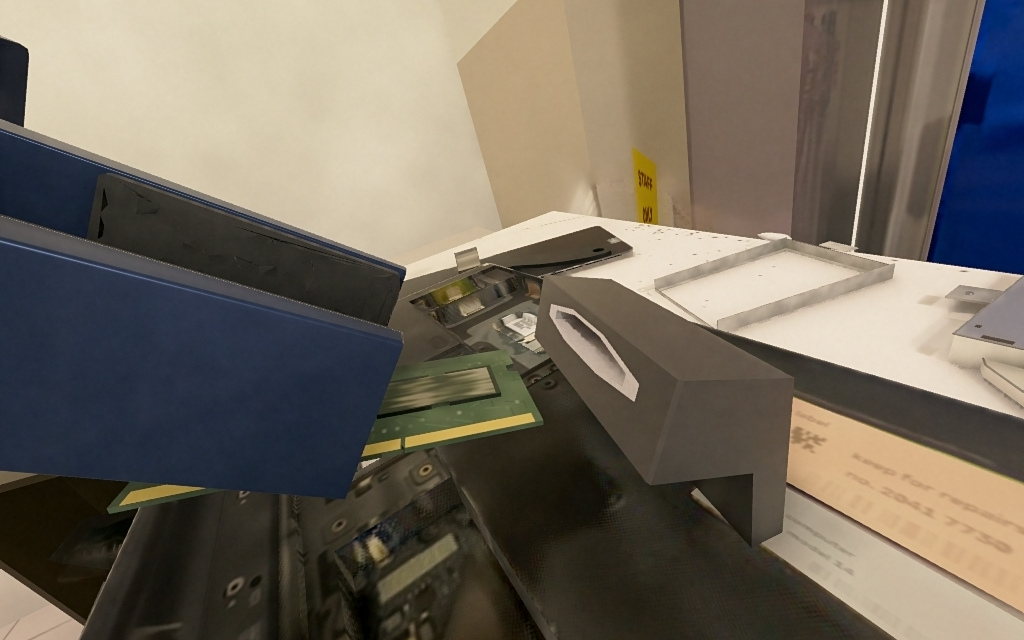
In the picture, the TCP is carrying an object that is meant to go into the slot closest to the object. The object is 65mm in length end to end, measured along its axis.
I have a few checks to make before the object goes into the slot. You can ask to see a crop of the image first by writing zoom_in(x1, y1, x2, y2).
zoom_in(310, 280, 670, 640)
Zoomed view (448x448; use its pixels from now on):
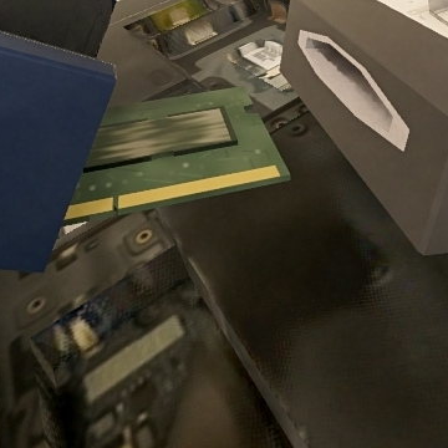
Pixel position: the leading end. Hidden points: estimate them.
x=263, y=125
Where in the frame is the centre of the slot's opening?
x=341, y=74
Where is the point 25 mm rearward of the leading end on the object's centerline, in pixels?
x=112, y=152
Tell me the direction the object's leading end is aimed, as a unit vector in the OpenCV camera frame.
[0.97, -0.14, 0.21]
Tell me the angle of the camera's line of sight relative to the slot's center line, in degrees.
63°
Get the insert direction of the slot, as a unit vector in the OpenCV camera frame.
[0.96, 0.02, 0.29]
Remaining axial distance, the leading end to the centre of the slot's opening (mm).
12.7 mm
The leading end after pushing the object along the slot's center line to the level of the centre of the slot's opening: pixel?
x=331, y=124
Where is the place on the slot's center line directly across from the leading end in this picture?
x=271, y=73
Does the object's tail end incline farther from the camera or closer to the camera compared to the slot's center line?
farther
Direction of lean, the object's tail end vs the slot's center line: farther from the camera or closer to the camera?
farther
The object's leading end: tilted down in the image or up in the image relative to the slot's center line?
up
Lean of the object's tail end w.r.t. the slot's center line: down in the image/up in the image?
down
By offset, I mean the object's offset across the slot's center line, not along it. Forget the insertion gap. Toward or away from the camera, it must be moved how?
Toward the camera
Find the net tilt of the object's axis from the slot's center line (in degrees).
10°
